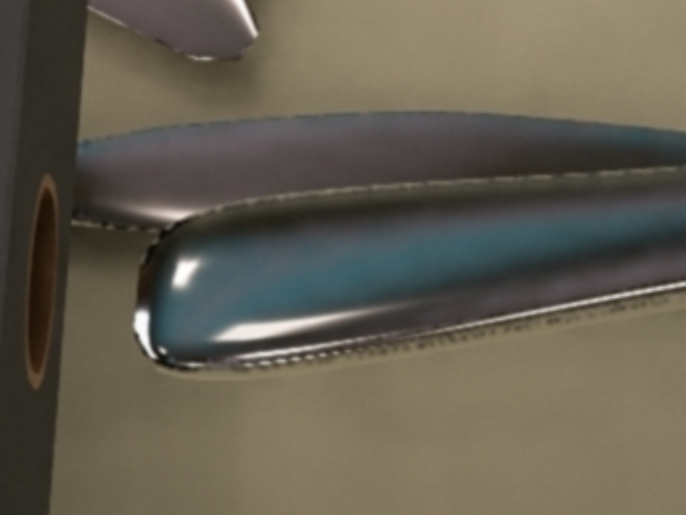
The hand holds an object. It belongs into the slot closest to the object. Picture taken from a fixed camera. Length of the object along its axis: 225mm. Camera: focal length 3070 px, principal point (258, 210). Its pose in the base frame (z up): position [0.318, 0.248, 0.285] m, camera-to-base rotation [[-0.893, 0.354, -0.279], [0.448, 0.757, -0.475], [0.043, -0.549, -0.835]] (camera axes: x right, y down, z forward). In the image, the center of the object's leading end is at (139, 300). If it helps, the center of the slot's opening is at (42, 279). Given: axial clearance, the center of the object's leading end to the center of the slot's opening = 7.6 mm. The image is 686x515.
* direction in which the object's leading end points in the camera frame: [-0.96, 0.12, 0.25]
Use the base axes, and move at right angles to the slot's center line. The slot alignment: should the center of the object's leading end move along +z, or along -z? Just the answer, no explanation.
+z
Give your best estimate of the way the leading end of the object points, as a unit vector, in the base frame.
[0.83, -0.46, -0.31]
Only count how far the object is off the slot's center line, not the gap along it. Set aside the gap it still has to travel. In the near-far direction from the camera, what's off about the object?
It's too far from the camera.
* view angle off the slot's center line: 72°
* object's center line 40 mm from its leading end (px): (582, 247)
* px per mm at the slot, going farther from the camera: 3.6
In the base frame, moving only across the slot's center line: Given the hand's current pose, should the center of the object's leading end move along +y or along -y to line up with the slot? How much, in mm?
-y, 1 mm
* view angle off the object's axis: 73°
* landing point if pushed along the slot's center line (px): (58, 311)
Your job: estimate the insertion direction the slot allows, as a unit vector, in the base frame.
[0.84, -0.44, -0.32]
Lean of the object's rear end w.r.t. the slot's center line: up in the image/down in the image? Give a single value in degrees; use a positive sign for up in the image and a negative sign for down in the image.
-1
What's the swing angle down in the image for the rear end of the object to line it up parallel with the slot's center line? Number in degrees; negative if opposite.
-1
